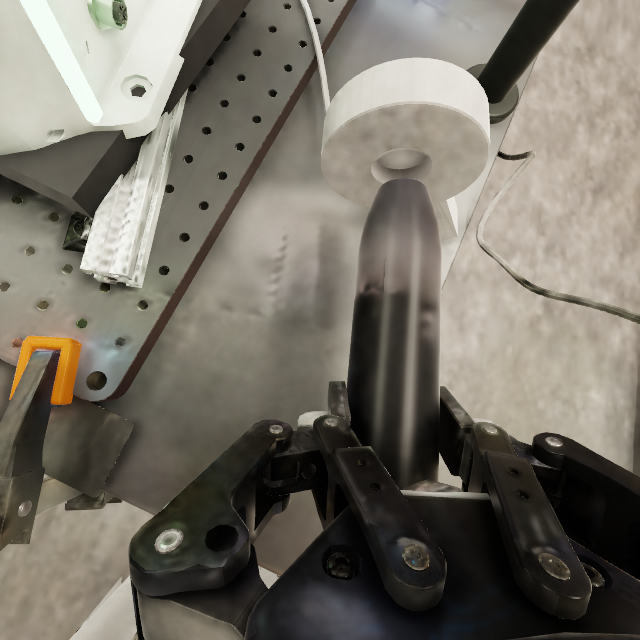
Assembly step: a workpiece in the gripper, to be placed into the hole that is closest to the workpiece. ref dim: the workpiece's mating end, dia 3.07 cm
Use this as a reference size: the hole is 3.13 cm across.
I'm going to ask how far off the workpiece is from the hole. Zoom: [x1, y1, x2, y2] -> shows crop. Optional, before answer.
[240, 60, 600, 420]
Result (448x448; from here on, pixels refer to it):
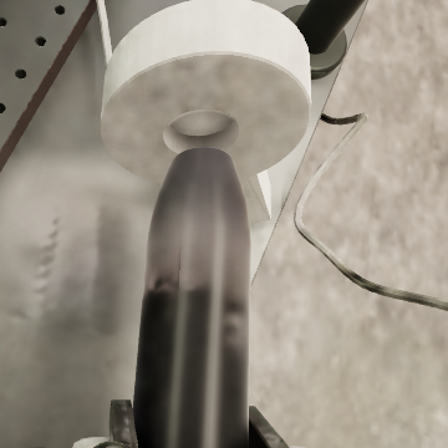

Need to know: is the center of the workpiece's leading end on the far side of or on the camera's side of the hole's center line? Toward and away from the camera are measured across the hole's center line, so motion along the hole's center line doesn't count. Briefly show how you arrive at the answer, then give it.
Leading end at [201, 163], hole at [200, 134]
Gap along the axis ≈ 16.9 mm
Pushed straight in, it lands at [202, 127]
Its miss has a component of 7.7 px towards the camera
Scale that way ≈ 1.55 px/mm
Offset = 7.7 / 1.55 = 5.0 mm
Answer: camera's side

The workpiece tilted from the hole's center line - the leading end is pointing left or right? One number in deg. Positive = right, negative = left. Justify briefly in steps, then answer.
Leading end at [201, 163]
50 mm back along its center line: [195, 279]
If it were straight, that would be at [198, 281]
The difference has a component of 2.9 px left
At about 2.71 px/mm, that's 2.9 / 2.71 = 1.1 mm
Its rear end leans asin(1.1 / 50) = 1° that way, so its leading end points right
Answer: 1

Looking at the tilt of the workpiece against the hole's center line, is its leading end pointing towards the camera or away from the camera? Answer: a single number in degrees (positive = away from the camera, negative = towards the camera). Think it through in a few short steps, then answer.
If it were straight, the workpiece would be seen about 57° from end-on
It's seen about 55° from end-on
Its rear end leans 57 - 55 = 2° towards the camera, so its leading end points away from the camera
Answer: 2

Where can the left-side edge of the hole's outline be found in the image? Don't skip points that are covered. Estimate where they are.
[163, 137]

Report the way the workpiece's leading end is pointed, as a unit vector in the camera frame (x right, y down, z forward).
[0.10, -0.96, 0.25]

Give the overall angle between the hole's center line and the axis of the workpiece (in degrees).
2°
